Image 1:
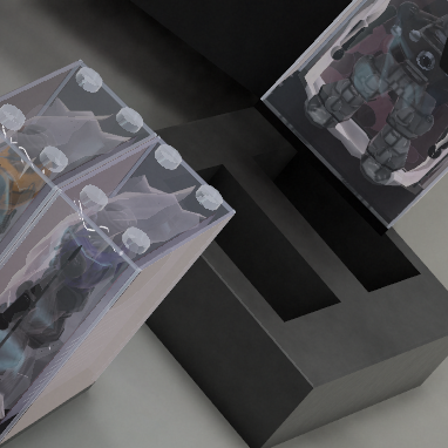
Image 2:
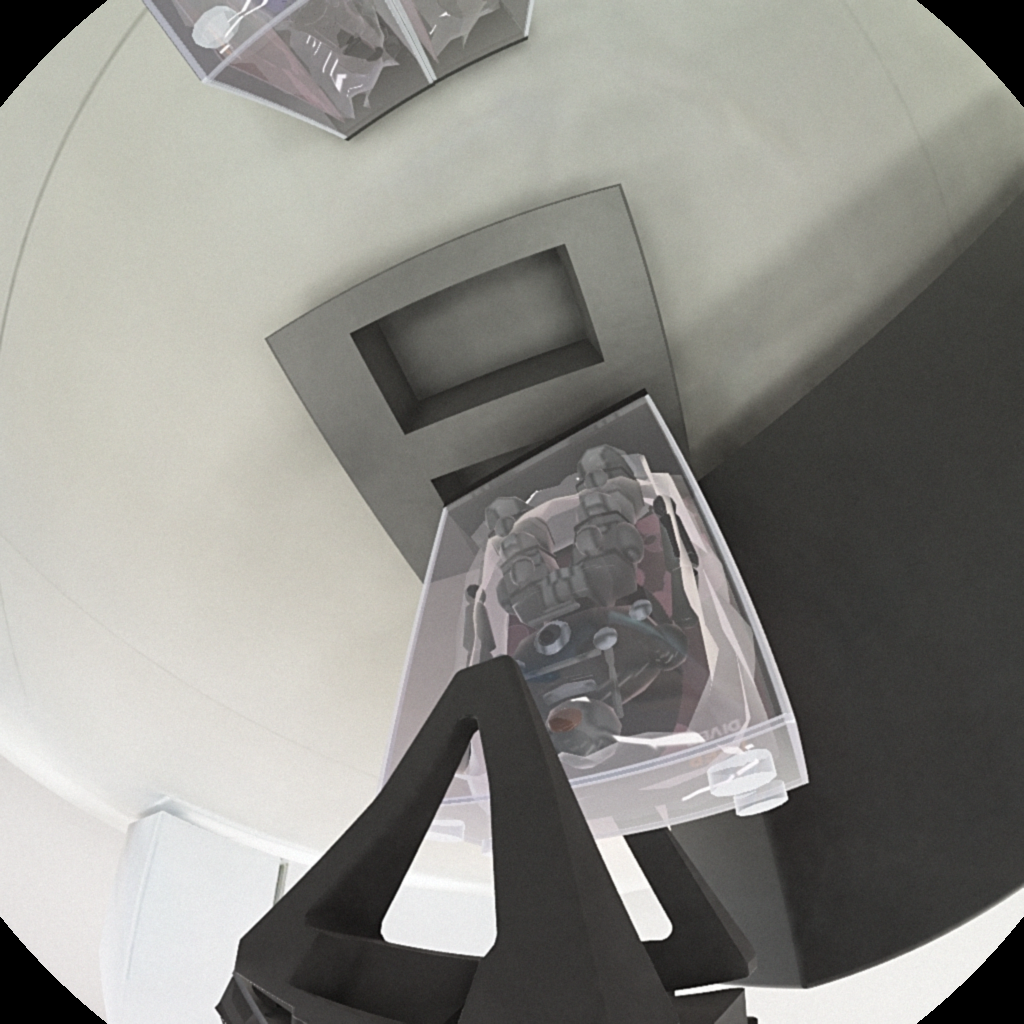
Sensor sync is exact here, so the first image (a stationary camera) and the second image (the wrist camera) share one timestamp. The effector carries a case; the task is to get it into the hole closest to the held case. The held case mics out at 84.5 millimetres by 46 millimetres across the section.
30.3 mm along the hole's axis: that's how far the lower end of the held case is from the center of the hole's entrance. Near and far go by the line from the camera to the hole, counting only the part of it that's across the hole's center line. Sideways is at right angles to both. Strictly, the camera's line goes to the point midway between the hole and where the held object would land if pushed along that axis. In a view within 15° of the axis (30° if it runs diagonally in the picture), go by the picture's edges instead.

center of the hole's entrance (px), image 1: (336, 215)
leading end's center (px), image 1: (336, 154)
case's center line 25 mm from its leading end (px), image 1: (368, 121)
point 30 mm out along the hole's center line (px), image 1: (372, 173)
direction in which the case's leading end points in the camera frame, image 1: [-0.61, 0.60, 0.51]
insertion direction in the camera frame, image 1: [-0.58, 0.66, 0.48]
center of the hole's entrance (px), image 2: (540, 491)
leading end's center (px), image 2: (571, 492)
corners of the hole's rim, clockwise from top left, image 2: (430, 479), (620, 413), (643, 502), (474, 555)
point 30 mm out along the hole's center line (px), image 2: (546, 533)
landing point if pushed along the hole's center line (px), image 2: (561, 452)
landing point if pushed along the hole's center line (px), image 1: (299, 198)

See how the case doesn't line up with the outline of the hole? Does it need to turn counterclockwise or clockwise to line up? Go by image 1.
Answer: clockwise

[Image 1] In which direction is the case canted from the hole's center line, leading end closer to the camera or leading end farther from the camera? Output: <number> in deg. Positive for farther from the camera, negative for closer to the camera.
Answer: 2.0

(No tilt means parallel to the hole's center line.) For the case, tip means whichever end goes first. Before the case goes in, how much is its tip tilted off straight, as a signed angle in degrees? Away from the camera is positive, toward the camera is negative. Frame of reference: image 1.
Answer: +2.0°

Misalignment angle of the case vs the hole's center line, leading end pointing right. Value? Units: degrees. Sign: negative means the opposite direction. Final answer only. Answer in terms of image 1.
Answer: -3.6

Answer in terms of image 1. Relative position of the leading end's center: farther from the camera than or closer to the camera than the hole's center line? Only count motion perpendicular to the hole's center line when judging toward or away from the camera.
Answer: closer

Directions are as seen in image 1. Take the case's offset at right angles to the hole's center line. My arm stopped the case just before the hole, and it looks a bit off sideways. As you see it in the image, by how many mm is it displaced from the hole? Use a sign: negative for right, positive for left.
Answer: +19 mm

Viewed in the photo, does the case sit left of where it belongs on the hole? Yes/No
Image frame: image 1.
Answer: Yes
